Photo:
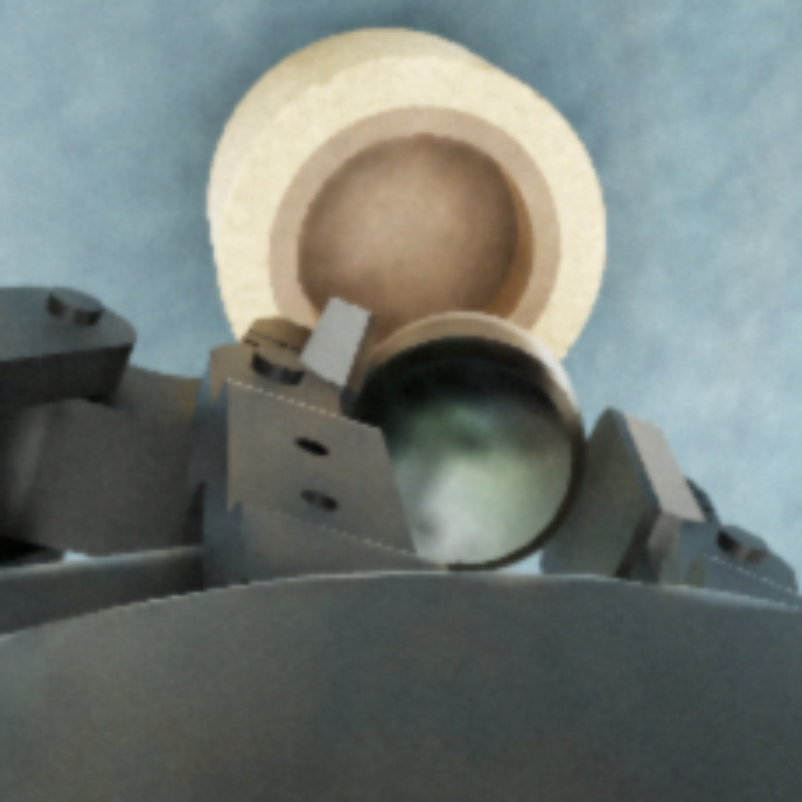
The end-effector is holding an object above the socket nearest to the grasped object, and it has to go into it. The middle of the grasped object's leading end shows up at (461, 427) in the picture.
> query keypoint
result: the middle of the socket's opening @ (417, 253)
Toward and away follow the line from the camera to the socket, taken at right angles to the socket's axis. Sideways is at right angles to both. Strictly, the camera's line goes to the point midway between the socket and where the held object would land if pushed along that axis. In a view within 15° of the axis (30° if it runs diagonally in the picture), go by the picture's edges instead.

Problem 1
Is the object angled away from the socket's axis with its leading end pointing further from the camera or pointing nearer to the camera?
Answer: Further

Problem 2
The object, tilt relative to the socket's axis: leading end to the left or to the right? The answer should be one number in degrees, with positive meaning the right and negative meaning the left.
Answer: 8

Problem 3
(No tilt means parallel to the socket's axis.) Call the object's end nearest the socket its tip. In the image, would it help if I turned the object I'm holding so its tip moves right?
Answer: No

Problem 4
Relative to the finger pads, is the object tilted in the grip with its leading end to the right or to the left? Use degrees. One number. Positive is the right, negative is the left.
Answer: -1

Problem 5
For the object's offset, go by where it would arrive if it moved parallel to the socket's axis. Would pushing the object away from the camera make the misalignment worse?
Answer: Yes

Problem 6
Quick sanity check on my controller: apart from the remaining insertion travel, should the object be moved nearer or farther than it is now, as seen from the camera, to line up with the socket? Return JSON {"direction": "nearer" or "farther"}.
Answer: {"direction": "nearer"}

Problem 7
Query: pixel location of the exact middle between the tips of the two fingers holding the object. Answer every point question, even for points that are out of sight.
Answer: (463, 452)

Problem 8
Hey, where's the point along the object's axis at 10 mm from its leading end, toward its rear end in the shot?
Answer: (462, 453)

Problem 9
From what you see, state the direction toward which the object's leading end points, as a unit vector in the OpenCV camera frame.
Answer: [-0.08, -0.27, 0.96]

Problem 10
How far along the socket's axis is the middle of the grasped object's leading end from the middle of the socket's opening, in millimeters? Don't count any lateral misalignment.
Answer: 15.4 mm

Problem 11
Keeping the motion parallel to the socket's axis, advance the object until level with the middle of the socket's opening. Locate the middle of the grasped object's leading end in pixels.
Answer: (437, 383)
